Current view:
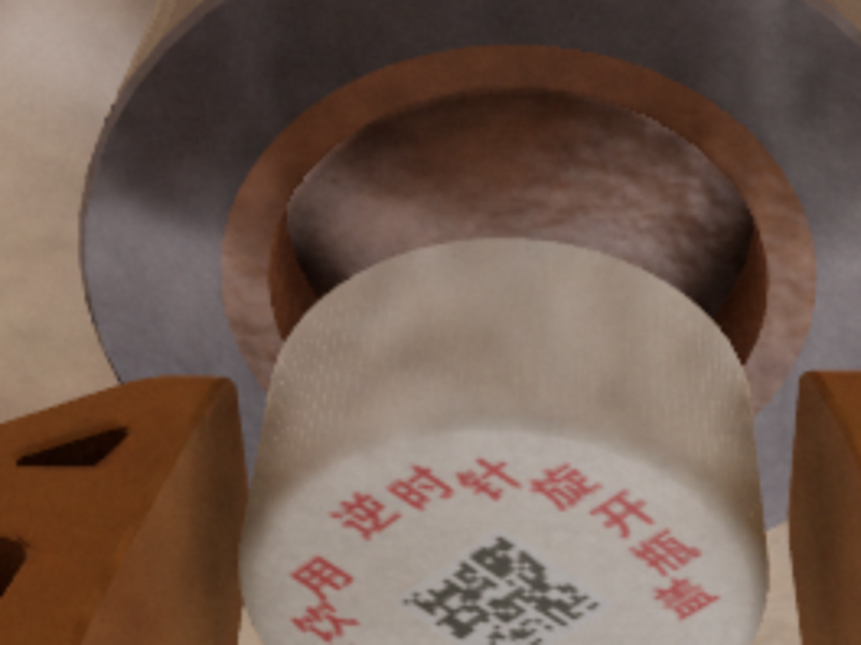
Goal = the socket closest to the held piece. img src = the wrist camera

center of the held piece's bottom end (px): (509, 420)
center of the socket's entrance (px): (517, 294)
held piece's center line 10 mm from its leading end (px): (503, 558)
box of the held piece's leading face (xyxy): [269, 236, 750, 578]
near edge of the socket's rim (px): (524, 87)
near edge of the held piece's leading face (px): (515, 235)
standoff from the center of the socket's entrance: 10 mm
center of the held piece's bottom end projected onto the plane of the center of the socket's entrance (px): (513, 311)
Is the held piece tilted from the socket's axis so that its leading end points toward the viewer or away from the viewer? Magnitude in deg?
2° toward
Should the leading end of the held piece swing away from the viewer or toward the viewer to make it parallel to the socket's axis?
away
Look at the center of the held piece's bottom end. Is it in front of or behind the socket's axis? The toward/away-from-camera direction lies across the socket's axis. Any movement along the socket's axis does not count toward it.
behind
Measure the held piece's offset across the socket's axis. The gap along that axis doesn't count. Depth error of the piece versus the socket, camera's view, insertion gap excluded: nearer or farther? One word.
farther
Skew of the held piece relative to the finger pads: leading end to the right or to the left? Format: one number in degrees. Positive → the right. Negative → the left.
1
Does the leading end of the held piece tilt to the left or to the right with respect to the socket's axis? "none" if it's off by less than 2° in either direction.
none
